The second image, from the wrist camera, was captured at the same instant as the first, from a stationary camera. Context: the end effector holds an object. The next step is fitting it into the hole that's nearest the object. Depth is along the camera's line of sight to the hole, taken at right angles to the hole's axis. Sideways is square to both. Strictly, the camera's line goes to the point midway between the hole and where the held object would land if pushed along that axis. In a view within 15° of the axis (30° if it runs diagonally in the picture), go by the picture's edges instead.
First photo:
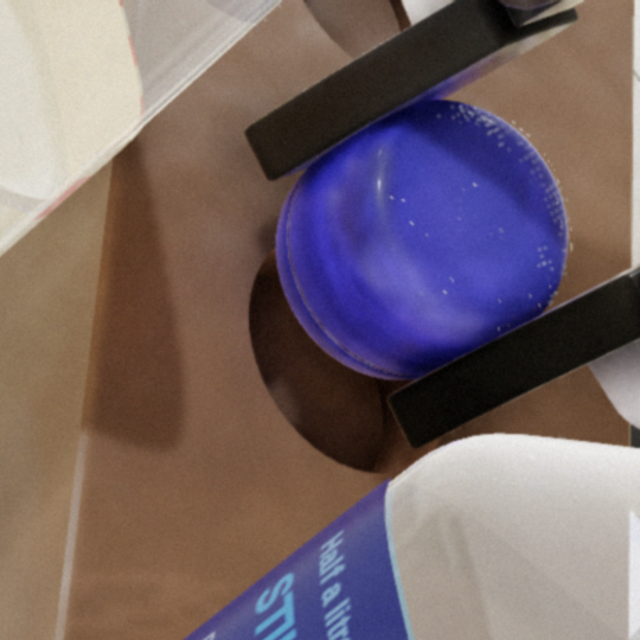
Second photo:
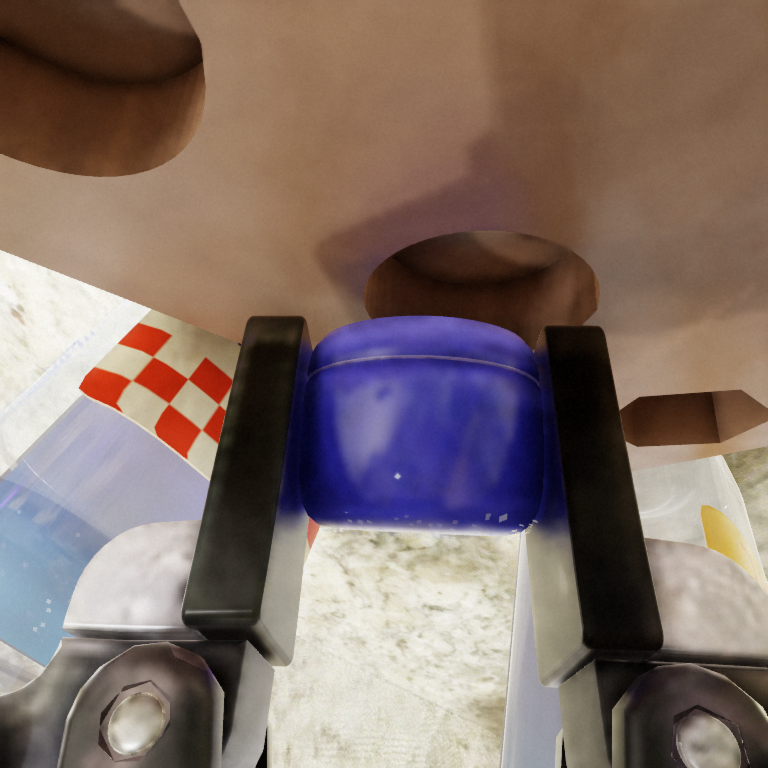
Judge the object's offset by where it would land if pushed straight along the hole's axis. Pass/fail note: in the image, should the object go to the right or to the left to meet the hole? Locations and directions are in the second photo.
To the right
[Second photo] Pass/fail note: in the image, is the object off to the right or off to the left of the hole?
Off to the left
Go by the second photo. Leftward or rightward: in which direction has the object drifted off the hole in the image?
Leftward
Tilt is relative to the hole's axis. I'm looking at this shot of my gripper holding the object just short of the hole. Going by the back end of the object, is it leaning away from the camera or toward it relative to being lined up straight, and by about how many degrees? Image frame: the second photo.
Away from the camera, 10.2°
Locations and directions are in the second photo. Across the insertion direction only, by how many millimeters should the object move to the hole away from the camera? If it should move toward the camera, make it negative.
+1.9 mm
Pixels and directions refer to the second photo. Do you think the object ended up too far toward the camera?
Yes
